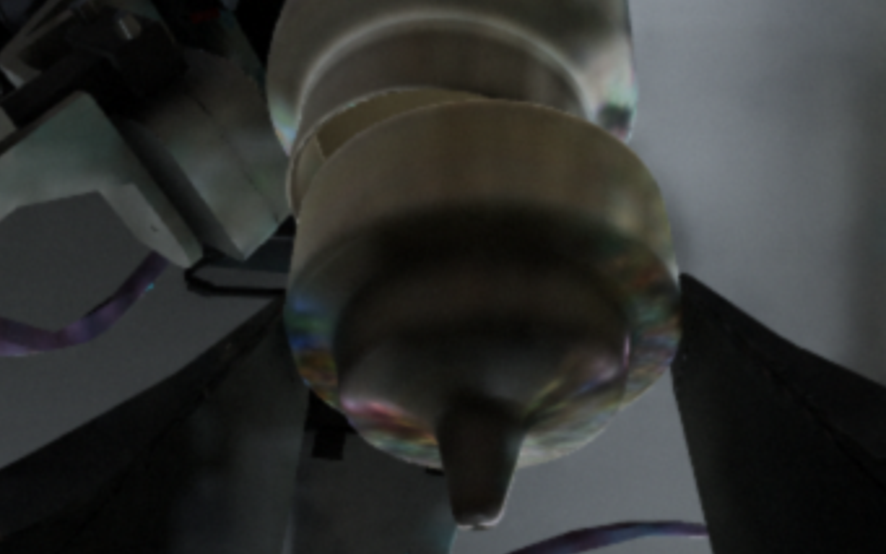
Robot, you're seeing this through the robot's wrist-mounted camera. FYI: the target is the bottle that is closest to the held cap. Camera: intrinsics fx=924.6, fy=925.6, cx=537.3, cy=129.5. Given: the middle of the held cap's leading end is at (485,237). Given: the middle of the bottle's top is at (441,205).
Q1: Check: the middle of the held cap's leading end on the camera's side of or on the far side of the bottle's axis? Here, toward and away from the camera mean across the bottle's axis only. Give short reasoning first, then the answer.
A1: Leading end at (485,237), bottle at (441,205)
Gap along the axis ≈ 9.0 mm
Pushed straight on, it lands at (487,198)
Its miss has a component of 11.8 px towards the camera
Scale that way ≈ 4.14 px/mm
Offset = 11.8 / 4.14 = 2.9 mm
=> Camera's side

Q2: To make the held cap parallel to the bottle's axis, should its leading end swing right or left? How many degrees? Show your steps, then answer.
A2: Leading end at (485,237)
30 mm back along its center line: (486,400)
If it were straight, that would be at (474,398)
The difference has a component of 12.1 px right
At about 7.26 px/mm, that's 12.1 / 7.26 = 1.7 mm
Its rear end leans asin(1.7 / 30) = 3° that way, so its leading end points left
=> Right, 3°
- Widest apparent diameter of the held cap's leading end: 368 px
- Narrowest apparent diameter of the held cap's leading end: 248 px
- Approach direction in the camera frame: [0.00, -0.65, 0.76]
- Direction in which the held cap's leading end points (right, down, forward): [-0.05, -0.66, 0.75]
